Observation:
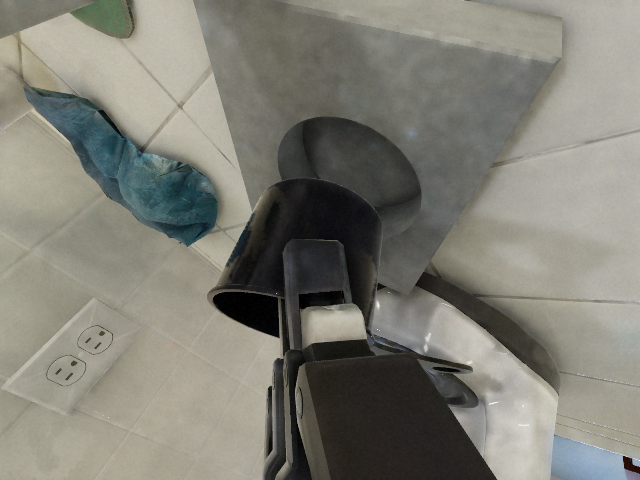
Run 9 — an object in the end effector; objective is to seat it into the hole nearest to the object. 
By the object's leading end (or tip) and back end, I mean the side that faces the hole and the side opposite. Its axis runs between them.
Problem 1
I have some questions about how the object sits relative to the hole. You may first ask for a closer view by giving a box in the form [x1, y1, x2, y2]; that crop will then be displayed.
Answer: [150, 0, 480, 330]
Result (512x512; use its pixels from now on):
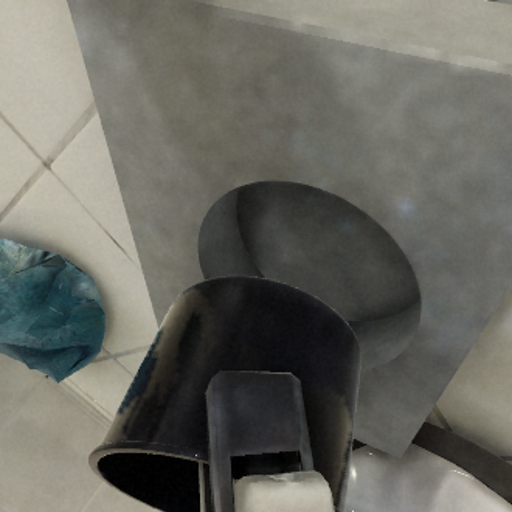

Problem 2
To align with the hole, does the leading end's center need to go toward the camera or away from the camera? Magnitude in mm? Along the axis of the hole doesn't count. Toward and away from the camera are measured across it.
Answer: Toward, 21.9 mm

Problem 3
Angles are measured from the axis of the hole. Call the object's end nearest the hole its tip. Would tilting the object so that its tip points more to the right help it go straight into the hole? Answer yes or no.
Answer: yes

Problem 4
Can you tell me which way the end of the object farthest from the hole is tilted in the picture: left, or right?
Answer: Right
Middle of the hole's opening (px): (300, 292)
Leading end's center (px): (264, 340)
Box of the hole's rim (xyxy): [198, 180, 421, 372]
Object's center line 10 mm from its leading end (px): (258, 362)
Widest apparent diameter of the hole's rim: 241 px
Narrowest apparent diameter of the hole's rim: 167 px
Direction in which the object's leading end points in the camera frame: [0.24, -0.83, 0.50]
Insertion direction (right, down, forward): [0.44, -0.74, 0.51]
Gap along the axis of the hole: 8.8 mm
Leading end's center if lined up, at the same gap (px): (289, 310)
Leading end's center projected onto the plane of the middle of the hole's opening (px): (274, 323)
